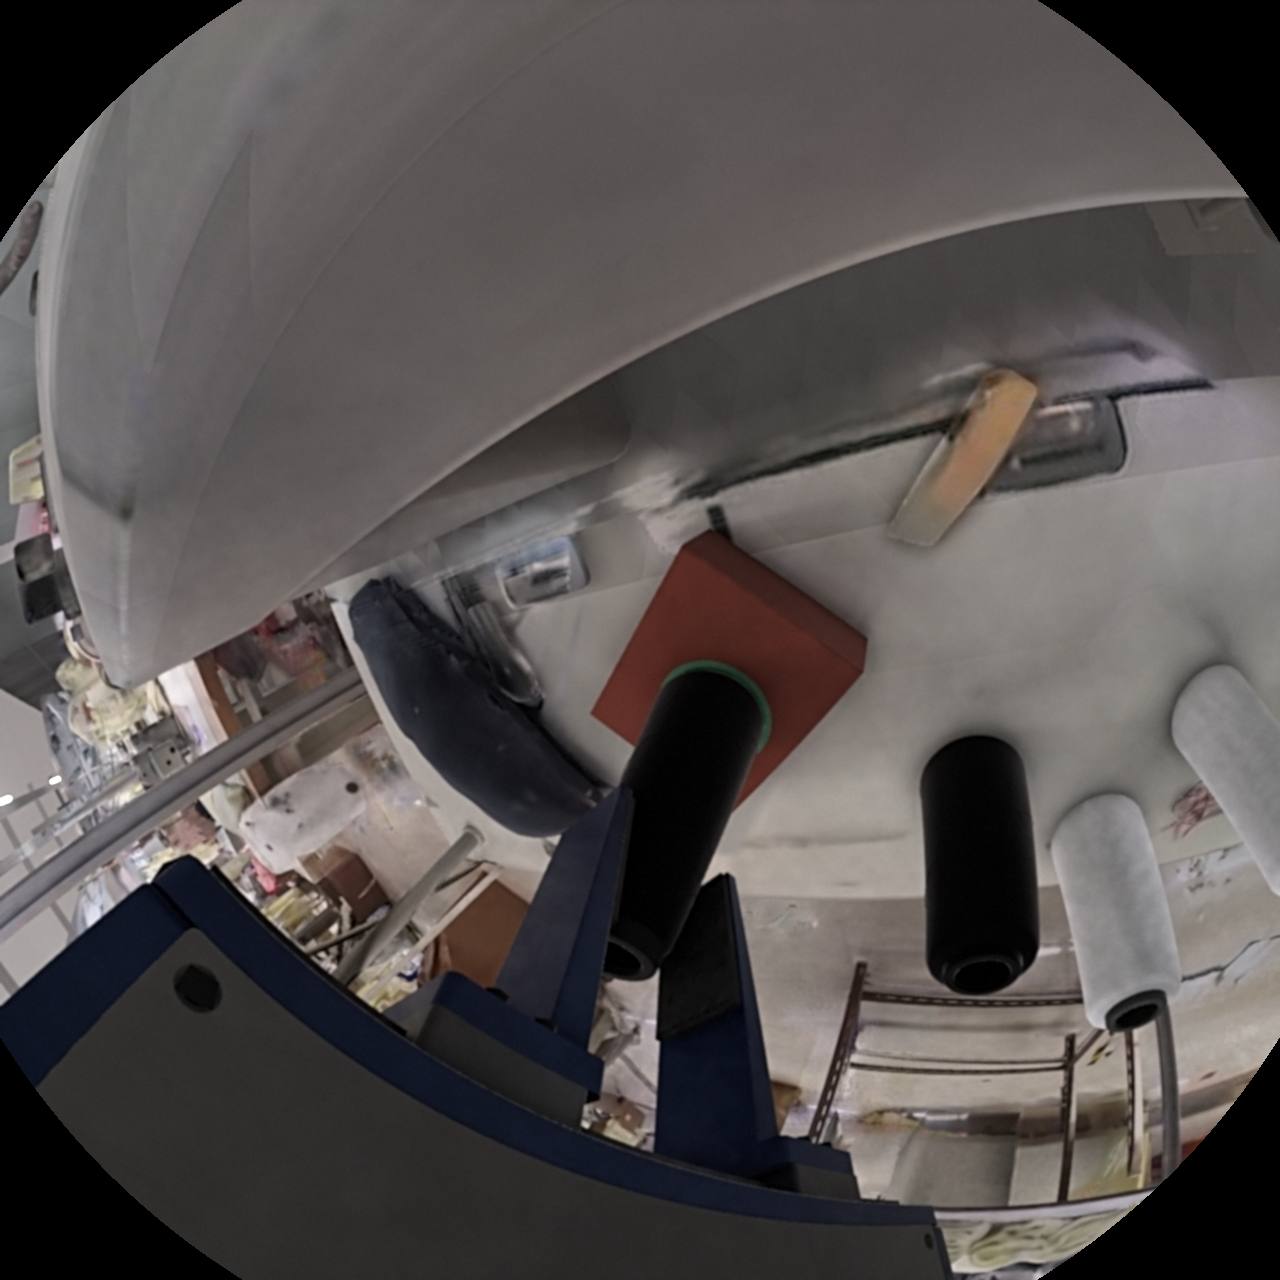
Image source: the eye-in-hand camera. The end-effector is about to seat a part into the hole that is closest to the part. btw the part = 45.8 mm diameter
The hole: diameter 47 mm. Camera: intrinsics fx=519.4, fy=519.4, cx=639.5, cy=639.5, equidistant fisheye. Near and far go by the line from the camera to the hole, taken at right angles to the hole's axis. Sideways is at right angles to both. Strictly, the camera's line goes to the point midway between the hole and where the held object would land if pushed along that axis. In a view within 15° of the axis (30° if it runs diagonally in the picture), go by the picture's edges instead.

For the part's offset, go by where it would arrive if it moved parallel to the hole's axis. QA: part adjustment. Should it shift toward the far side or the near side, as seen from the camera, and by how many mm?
Far side, 7.7 mm

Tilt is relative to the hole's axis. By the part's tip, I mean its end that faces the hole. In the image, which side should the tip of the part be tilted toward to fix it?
Right

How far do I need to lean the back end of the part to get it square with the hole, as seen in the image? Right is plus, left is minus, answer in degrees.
-7°
